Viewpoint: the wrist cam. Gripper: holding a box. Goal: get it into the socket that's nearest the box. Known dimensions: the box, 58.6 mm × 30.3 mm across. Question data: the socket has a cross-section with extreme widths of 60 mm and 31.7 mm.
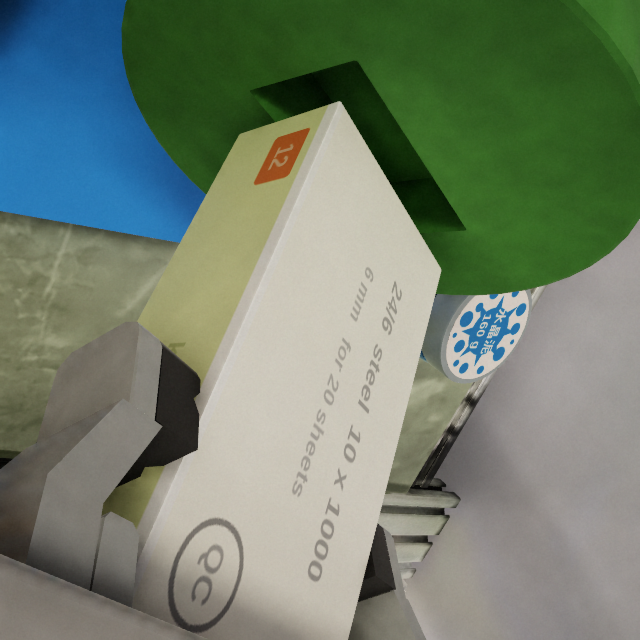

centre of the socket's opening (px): [365, 165]
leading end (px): [346, 205]
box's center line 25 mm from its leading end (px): [318, 279]
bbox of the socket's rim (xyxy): [249, 59, 467, 236]
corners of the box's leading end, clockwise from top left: [238, 133], [340, 99], [442, 269], [351, 280]
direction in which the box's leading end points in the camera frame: [0.29, -0.81, 0.51]
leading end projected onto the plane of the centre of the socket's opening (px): [356, 181]

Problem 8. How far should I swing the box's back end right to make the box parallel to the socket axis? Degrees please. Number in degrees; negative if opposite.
-0.6

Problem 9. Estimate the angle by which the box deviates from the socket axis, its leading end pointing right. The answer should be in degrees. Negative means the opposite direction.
-0.6

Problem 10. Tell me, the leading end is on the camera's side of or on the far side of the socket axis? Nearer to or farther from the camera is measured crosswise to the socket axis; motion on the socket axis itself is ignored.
far side

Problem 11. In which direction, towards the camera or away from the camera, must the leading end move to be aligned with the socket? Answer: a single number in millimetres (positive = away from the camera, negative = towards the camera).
-8

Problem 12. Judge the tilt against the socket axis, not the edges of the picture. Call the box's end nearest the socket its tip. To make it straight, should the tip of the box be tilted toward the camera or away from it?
The tip should be tilted 9.7° toward the camera.

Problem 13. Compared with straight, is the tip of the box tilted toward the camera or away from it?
The tip is tilted 9.7° away from the camera.
